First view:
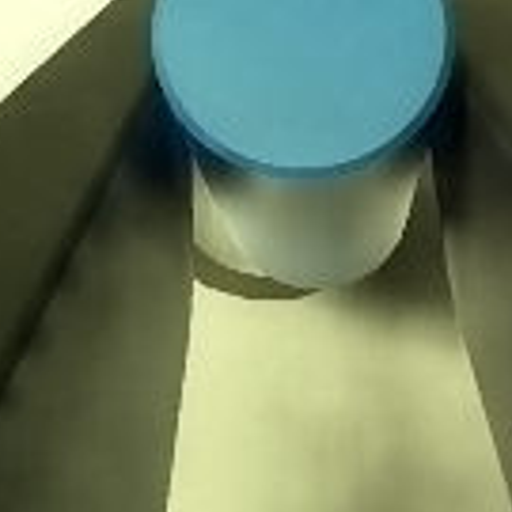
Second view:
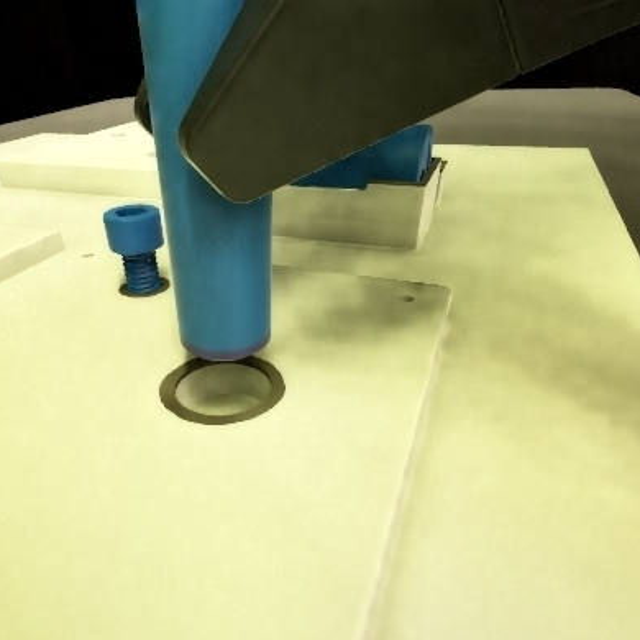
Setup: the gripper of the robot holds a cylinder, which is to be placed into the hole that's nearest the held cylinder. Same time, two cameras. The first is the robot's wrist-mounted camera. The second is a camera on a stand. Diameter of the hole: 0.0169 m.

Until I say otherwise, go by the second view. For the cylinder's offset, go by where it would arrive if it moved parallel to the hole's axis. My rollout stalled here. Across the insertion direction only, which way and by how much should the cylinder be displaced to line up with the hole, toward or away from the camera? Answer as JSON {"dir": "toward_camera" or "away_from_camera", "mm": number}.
{"dir": "toward_camera", "mm": 5}
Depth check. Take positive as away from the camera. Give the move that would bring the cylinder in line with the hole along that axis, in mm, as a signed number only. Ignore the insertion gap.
-5
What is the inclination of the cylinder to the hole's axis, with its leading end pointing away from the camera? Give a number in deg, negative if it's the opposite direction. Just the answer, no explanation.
3
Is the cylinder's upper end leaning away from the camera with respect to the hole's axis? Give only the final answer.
No
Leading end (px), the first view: (313, 195)
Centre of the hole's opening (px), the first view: (264, 182)
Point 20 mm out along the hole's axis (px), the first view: (266, 134)
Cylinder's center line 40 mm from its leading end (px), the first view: (303, 73)
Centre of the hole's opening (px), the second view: (223, 385)
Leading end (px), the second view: (225, 336)
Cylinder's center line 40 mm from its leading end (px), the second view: (209, 65)
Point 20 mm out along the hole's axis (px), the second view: (213, 278)
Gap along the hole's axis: 7 mm
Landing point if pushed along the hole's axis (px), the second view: (228, 370)
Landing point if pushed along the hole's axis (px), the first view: (310, 209)
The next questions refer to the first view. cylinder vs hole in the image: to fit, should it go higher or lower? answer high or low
high
